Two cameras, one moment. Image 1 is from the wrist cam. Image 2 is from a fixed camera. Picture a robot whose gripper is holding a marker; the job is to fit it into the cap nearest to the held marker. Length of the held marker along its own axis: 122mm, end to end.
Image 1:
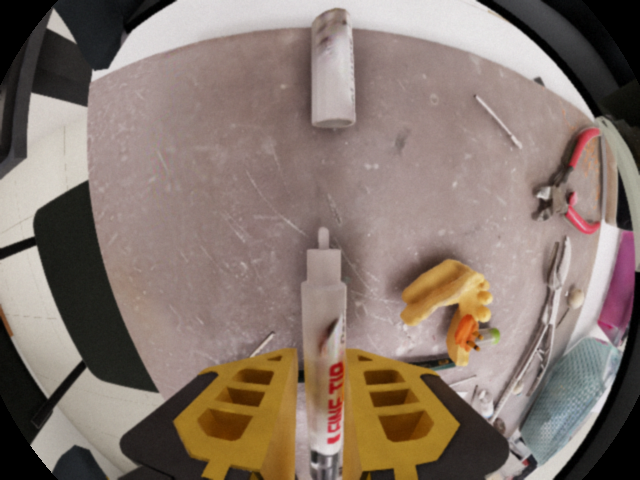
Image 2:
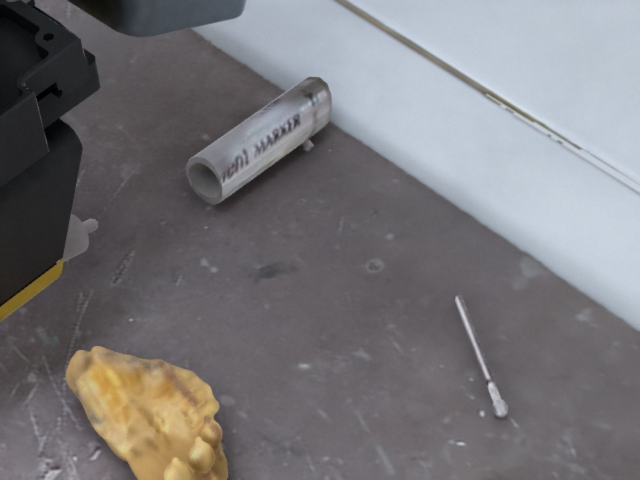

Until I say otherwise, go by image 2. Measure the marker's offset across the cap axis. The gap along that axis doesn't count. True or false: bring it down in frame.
True
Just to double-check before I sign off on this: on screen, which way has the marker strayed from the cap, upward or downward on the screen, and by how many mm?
Upward, 7.3 mm
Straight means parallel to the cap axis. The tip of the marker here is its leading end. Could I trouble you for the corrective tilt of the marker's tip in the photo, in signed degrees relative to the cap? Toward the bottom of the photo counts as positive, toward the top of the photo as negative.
-8°
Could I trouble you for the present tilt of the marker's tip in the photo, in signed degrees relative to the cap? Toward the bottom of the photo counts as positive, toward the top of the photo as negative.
+8°
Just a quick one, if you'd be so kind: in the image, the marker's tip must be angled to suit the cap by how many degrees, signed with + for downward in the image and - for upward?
-8°
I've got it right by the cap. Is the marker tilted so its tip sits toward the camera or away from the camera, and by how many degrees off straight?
Tip away from the camera, 10°
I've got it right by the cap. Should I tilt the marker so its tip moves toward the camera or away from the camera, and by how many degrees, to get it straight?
Tip toward the camera, 10°
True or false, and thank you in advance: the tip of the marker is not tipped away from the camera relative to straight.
False
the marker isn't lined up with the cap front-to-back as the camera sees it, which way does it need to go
back, away from the camera
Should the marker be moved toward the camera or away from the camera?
away from the camera
